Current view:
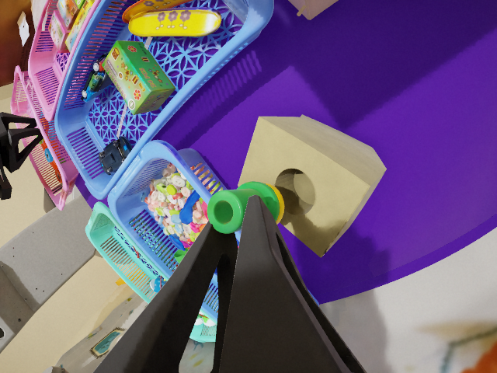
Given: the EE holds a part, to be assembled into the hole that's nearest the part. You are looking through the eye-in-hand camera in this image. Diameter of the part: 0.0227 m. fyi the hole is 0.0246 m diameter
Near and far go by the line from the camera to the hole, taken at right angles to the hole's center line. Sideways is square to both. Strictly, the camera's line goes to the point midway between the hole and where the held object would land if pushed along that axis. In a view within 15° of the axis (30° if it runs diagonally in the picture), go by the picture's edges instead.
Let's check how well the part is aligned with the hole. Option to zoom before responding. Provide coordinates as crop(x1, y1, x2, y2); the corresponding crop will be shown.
crop(170, 100, 340, 270)
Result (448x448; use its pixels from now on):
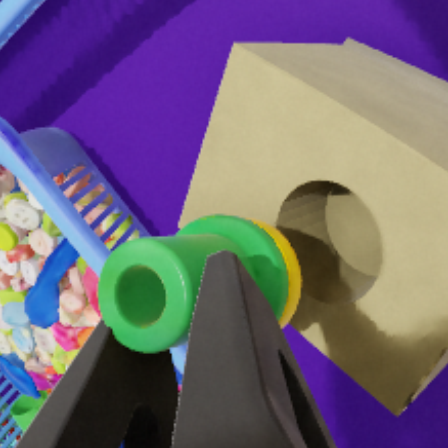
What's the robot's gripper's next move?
Tilt the part's back end 6.4 deg toward the bottom of the picture and 20.7 deg to the far side, pivoting on its leading end. Move the part 7 mm to the near side. Then push it straight in.
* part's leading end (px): (242, 280)
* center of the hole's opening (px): (326, 243)
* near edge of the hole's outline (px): (375, 220)
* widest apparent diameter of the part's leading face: 126 px
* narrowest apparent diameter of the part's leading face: 113 px
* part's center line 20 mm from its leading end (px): (184, 289)
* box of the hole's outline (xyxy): [275, 180, 382, 304]
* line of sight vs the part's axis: 25.8 deg
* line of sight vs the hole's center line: 36.8 deg
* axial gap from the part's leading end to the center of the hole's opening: 18 mm
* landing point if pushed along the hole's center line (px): (301, 254)
